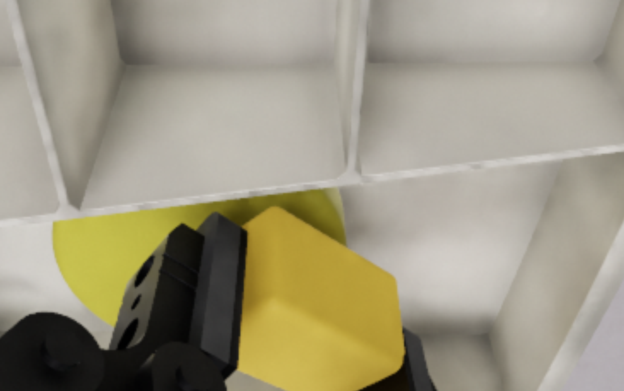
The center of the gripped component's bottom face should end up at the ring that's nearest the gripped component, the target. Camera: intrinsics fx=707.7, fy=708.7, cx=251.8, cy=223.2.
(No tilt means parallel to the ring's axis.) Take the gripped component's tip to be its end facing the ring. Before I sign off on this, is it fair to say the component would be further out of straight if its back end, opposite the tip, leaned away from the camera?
Yes
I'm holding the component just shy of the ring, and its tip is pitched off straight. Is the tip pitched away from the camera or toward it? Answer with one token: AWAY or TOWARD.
TOWARD
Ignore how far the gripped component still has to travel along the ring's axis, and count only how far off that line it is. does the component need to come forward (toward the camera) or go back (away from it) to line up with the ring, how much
back, 8 mm
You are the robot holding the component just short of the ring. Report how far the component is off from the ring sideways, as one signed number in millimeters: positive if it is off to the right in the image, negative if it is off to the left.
+21 mm
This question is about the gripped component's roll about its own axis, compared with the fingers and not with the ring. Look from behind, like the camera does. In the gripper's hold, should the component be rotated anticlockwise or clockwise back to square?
It should be rotated anticlockwise by 6 degrees.
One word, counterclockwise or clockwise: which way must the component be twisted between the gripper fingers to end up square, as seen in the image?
counterclockwise
